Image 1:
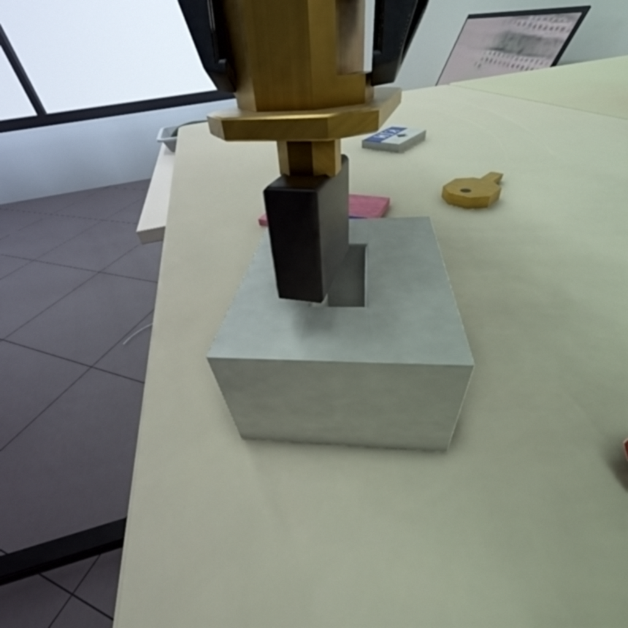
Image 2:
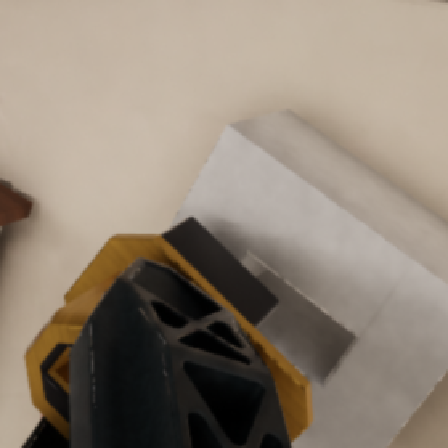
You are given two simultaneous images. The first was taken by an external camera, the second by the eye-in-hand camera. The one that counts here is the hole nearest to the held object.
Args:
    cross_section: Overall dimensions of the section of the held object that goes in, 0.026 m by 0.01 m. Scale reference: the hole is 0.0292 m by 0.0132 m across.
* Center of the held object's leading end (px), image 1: (316, 272)
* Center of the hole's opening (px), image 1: (341, 271)
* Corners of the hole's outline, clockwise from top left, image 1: (321, 244), (367, 244), (367, 305), (310, 305)
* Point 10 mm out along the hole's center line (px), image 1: (340, 239)
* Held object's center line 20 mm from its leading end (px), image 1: (311, 184)
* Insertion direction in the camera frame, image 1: [0.09, 0.76, 0.65]
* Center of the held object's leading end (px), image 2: (223, 272)
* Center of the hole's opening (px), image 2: (284, 318)
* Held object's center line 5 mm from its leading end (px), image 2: (213, 279)
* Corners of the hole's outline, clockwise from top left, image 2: (245, 251), (358, 337), (323, 385), (215, 300)
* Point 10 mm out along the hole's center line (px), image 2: (265, 332)
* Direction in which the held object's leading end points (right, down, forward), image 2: [0.41, -0.27, 0.87]
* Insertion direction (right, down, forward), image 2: [0.46, -0.21, 0.86]
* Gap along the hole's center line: 0.94 cm
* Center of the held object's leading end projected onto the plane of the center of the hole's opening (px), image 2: (242, 261)
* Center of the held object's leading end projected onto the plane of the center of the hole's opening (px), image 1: (320, 304)
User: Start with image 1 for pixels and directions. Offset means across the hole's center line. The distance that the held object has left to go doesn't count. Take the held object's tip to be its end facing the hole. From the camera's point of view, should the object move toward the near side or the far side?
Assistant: Toward the far side.
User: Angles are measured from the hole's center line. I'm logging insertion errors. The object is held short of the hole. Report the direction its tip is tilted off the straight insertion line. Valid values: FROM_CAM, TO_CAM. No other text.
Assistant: TO_CAM
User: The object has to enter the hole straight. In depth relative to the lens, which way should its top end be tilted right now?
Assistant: Toward the lens
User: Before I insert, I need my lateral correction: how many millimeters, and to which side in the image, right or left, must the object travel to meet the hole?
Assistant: 6.3 mm, right
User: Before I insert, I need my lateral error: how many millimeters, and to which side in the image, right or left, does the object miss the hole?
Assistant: 6.3 mm, left
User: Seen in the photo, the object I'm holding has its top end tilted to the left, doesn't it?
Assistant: No
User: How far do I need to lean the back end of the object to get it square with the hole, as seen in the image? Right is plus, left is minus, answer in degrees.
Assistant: -1.7°
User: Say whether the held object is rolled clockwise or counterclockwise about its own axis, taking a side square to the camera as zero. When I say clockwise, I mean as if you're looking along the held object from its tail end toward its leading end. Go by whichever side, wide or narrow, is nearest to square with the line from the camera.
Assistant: Clockwise
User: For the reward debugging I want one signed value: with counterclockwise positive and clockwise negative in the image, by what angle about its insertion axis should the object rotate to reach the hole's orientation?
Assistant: 9.7°
